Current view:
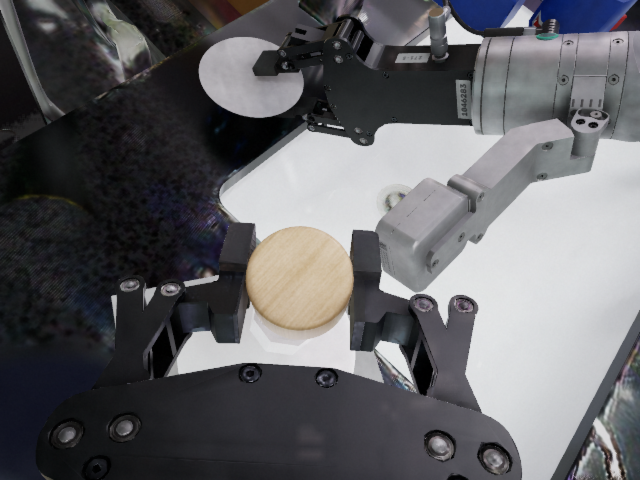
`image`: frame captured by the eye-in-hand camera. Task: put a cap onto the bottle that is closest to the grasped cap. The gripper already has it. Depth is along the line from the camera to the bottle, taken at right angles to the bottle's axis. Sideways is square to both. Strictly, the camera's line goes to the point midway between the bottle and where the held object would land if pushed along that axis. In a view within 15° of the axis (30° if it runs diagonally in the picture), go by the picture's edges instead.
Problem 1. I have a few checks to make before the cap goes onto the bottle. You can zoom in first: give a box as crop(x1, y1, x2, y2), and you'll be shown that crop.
crop(190, 210, 380, 400)
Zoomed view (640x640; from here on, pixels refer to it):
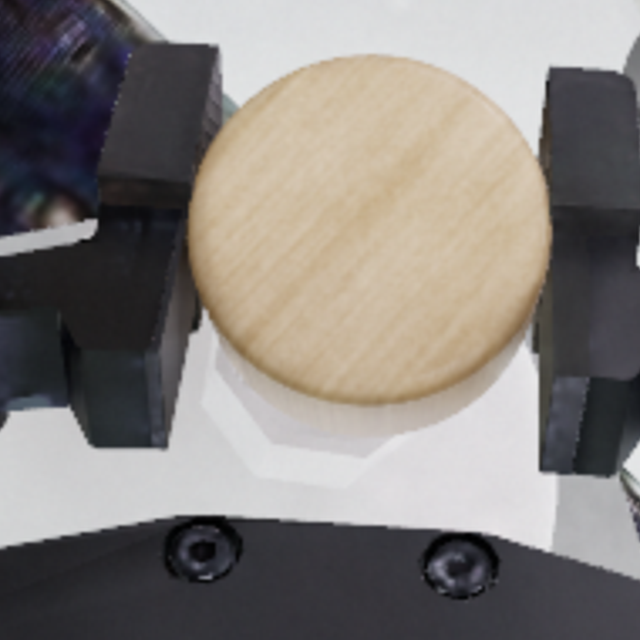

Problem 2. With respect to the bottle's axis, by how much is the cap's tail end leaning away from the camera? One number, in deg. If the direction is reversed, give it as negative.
-9

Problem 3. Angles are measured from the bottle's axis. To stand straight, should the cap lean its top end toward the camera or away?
away
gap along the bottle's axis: 21 mm
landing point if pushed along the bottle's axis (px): (333, 343)
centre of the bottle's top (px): (333, 340)
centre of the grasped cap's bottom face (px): (372, 271)
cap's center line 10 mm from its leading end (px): (370, 240)
